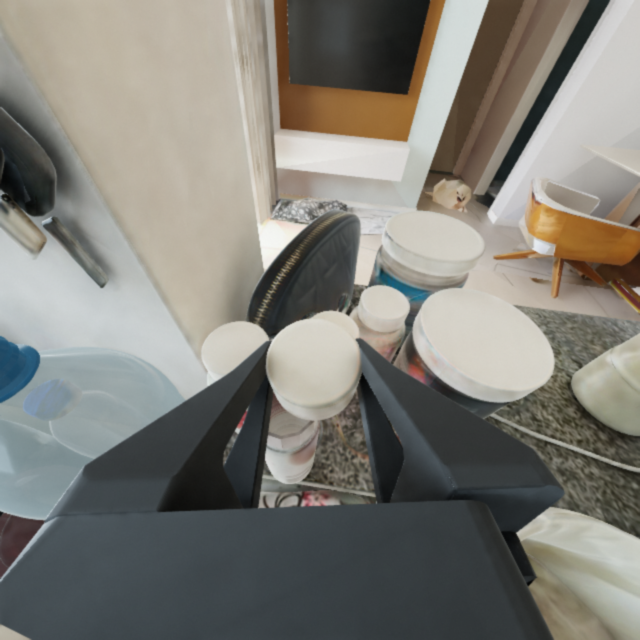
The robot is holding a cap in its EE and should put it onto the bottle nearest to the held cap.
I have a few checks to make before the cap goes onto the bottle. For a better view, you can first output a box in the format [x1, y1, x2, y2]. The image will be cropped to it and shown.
[190, 310, 400, 520]
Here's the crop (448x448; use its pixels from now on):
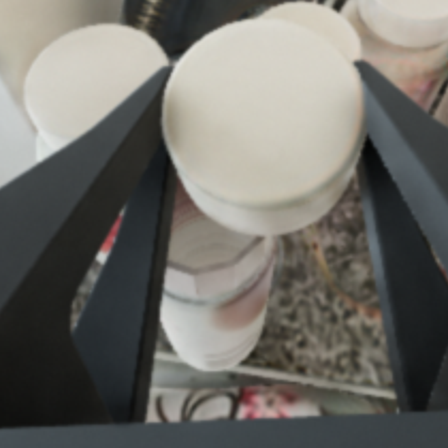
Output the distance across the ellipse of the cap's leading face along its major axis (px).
177 px
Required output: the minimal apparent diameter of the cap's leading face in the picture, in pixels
170 px
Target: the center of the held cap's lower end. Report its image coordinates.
(266, 143)
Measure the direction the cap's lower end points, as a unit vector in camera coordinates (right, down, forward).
[0.00, 0.56, 0.83]
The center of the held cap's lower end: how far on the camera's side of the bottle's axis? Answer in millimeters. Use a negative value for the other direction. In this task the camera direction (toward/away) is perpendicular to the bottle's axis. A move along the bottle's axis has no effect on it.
-6.3
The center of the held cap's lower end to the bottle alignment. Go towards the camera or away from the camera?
Towards
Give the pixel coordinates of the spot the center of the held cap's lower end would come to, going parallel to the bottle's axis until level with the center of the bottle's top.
(264, 169)
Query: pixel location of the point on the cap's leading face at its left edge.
(177, 148)
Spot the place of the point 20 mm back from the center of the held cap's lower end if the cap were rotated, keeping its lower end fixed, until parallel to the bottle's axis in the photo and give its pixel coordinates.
(270, 94)
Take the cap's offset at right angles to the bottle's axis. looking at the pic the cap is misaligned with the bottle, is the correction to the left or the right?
to the left
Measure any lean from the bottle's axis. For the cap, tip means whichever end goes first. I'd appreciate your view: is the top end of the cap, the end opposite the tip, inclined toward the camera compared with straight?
Yes
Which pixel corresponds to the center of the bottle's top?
(202, 196)
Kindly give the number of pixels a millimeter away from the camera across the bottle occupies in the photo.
4.2
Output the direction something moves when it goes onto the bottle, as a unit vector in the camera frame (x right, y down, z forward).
[-0.06, 0.65, 0.75]
